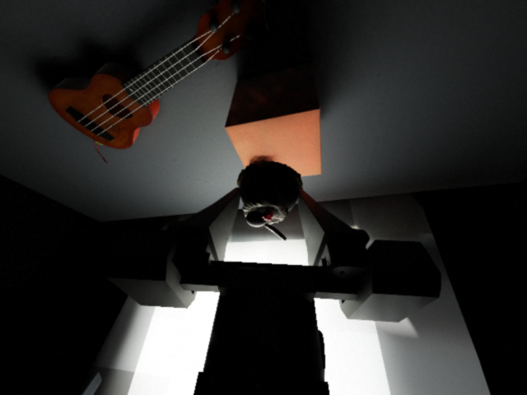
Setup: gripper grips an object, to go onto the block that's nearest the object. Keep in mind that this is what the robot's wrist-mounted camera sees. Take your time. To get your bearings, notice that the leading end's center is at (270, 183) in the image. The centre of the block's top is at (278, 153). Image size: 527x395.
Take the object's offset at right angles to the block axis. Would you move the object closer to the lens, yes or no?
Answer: No
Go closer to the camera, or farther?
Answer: Farther.
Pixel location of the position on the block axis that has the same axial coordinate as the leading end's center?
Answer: (277, 192)
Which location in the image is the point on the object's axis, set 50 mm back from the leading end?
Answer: (266, 228)
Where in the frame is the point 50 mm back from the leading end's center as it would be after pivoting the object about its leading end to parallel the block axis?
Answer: (267, 228)
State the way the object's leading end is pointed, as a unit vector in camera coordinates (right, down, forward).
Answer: [0.08, -0.83, 0.56]
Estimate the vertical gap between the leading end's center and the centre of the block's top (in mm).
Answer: 58.6 mm
